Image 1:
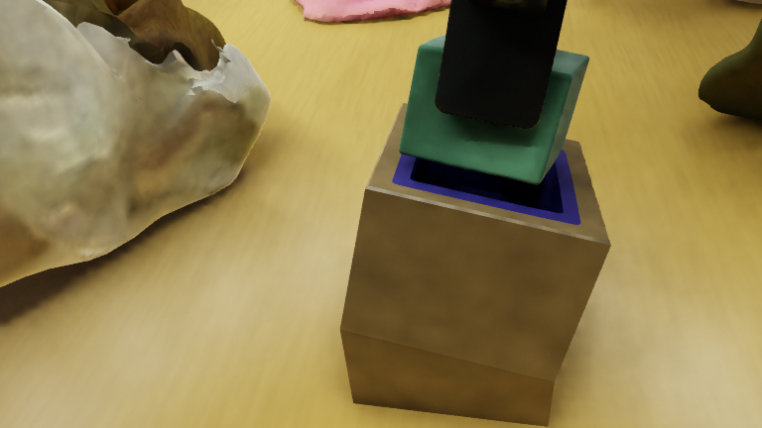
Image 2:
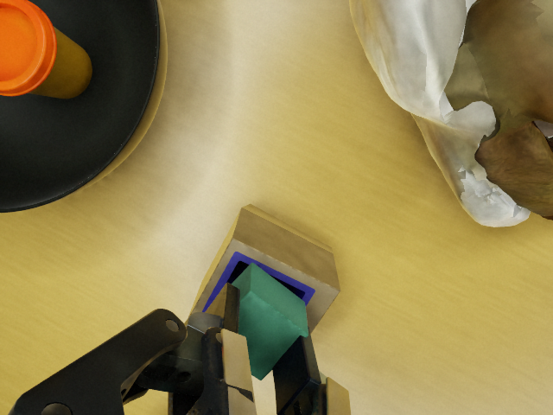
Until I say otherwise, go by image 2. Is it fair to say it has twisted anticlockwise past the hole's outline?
No
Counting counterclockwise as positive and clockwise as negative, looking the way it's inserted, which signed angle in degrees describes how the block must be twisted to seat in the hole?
14°
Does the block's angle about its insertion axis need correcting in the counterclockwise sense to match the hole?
Yes.
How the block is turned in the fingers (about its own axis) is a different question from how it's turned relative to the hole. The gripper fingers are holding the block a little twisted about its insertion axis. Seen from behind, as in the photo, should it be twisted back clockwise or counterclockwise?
Counterclockwise
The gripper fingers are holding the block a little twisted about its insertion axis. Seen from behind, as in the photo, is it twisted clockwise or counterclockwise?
Clockwise
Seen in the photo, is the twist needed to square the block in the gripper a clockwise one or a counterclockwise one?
It's a counterclockwise twist.
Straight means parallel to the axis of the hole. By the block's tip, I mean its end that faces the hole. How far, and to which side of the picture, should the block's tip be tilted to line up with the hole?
4° to the right
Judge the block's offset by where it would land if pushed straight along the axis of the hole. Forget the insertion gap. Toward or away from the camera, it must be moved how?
Away from the camera
